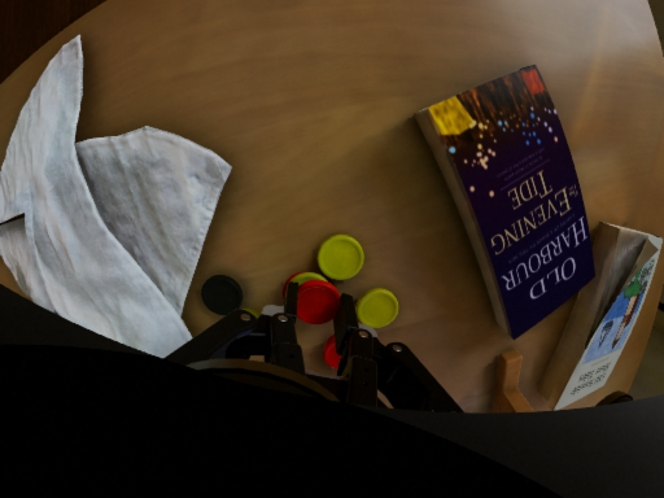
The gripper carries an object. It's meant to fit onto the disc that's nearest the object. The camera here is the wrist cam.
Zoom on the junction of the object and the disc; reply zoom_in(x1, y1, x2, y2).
zoom_in(230, 220, 360, 350)
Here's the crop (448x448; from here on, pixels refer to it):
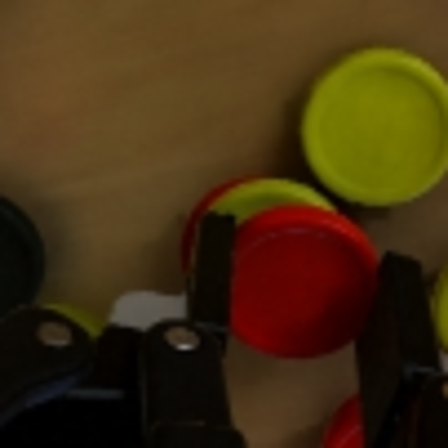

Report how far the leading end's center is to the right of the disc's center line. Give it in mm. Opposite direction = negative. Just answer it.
+5

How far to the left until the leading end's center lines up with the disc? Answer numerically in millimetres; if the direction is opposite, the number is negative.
+5

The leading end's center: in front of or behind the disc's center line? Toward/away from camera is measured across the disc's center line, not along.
in front

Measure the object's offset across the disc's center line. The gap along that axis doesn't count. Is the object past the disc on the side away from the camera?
No

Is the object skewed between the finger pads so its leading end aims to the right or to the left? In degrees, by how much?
Unclear from this view: probably between 15 degrees left and 21 degrees right. I'd look again from closer, or from another side.

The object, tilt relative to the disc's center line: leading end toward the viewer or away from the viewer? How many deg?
4 degrees toward

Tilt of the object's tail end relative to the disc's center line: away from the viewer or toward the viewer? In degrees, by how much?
4 degrees away

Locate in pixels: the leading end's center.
(296, 276)

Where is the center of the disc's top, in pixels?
(271, 262)

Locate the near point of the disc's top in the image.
(272, 188)

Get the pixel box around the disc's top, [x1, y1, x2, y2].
[192, 189, 350, 331]

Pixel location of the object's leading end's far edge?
(294, 345)

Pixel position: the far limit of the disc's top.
(270, 331)

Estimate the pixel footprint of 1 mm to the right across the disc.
5.0

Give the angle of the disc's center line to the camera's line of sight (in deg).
27

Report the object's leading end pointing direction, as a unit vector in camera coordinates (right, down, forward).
[-0.06, -0.37, 0.93]

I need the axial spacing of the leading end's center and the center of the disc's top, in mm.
10

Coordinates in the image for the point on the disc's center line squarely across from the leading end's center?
(270, 285)

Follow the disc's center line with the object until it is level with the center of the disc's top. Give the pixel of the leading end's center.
(296, 253)

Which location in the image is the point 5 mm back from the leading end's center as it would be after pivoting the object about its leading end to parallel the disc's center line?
(296, 289)
